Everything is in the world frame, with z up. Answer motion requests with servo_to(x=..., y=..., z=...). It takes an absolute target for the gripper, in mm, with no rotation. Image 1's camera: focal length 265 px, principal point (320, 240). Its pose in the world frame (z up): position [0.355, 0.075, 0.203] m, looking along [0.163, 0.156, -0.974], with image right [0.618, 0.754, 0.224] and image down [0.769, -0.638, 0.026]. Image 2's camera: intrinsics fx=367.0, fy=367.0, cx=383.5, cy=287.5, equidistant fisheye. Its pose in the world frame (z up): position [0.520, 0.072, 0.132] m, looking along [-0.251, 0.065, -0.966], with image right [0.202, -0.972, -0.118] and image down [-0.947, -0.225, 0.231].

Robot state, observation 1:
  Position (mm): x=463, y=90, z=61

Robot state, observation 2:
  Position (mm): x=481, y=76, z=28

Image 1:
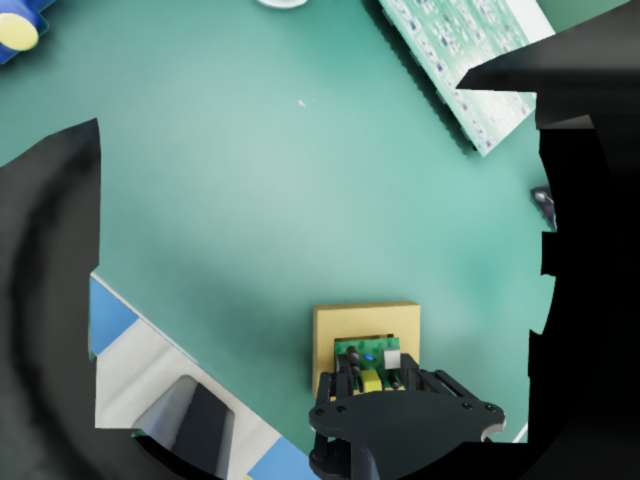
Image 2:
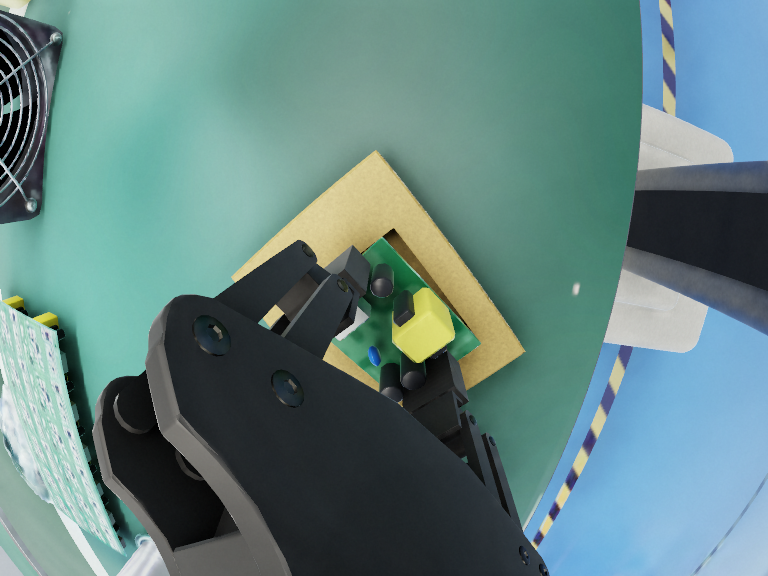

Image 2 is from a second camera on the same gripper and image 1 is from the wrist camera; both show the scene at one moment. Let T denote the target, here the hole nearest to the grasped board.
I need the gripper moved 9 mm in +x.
servo_to(x=490, y=76, z=28)

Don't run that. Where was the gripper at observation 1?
x=463, y=90, z=61
